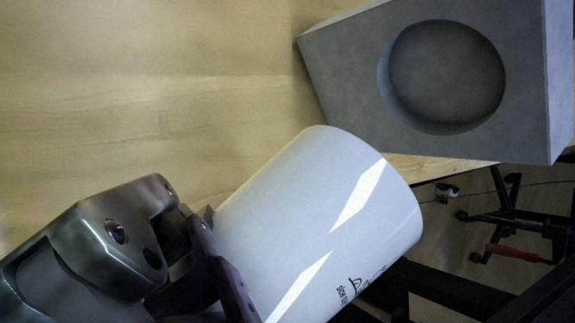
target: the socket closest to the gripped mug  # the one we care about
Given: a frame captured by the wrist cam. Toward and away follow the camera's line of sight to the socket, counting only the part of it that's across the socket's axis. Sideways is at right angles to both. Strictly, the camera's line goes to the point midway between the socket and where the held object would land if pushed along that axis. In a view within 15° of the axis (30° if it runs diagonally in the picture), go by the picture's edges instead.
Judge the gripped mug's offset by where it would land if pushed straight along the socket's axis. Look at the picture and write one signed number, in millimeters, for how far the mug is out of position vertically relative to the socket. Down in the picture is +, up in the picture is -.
+14.1 mm

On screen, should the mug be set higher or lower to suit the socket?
higher

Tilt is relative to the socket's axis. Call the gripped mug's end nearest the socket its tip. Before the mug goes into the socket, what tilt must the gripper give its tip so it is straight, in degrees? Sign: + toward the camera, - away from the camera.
-5.3°

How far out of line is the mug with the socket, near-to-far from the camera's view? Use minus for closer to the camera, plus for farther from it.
-7.3 mm
